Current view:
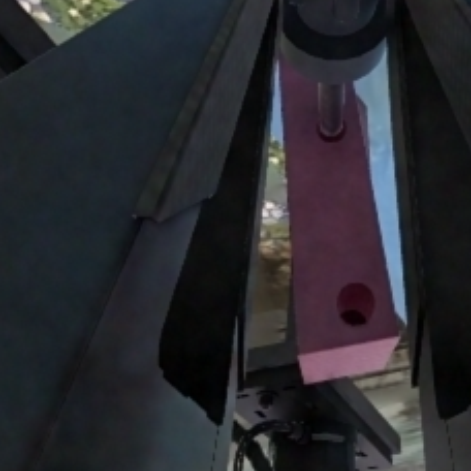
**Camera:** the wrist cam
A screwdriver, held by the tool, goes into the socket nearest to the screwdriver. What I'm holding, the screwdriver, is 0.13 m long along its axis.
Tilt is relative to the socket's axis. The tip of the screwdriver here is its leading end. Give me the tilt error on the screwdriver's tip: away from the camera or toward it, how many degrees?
Away from the camera, 8°
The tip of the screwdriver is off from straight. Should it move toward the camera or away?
toward
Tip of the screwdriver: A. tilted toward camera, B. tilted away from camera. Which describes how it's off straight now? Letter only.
B
